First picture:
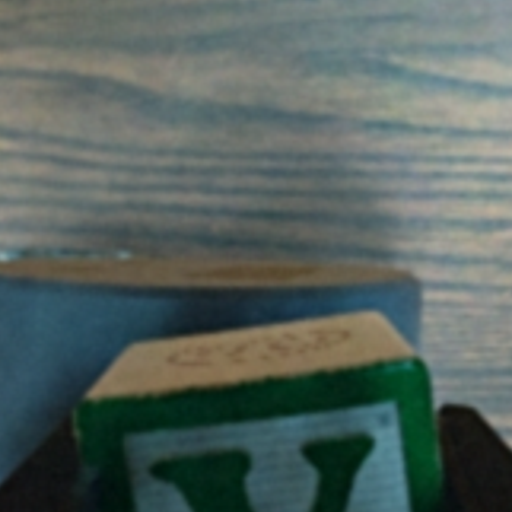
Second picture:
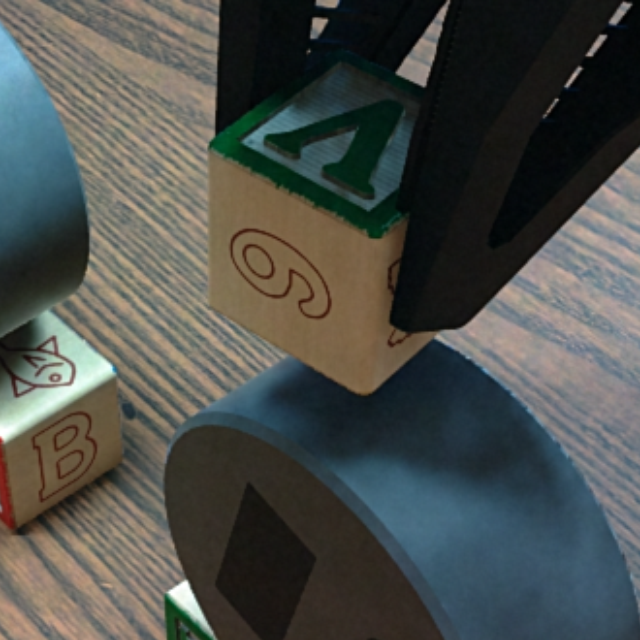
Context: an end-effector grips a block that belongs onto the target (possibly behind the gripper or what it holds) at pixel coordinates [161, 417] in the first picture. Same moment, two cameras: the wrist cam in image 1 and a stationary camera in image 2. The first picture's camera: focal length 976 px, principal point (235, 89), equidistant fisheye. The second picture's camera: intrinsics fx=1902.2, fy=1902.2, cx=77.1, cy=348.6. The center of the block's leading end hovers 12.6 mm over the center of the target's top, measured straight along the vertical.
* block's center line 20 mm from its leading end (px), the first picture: (271, 511)
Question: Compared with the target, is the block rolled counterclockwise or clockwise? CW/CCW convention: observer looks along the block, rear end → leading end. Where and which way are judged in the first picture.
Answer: counterclockwise
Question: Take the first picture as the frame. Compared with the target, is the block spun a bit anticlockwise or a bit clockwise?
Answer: anticlockwise
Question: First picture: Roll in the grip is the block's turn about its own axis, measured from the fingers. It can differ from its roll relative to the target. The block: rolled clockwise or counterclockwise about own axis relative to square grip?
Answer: counterclockwise
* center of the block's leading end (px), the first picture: (270, 453)
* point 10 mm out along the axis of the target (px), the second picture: (404, 365)
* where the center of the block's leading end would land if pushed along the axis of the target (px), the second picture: (343, 359)
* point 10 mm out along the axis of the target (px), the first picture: (152, 435)
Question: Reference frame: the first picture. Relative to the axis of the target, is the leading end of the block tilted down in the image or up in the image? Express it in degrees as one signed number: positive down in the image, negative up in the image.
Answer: -1
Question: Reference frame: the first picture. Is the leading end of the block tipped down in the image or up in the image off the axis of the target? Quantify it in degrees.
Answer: up, 1 deg
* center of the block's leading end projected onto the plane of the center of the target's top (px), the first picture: (269, 429)
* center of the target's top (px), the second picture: (401, 413)
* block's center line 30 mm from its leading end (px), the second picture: (357, 134)
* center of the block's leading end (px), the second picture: (345, 298)
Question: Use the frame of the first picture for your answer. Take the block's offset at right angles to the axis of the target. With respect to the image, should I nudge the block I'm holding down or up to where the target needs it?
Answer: up
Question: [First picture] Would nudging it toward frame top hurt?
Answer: No
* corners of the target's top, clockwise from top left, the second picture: (278, 434), (437, 329), (523, 392), (361, 504)
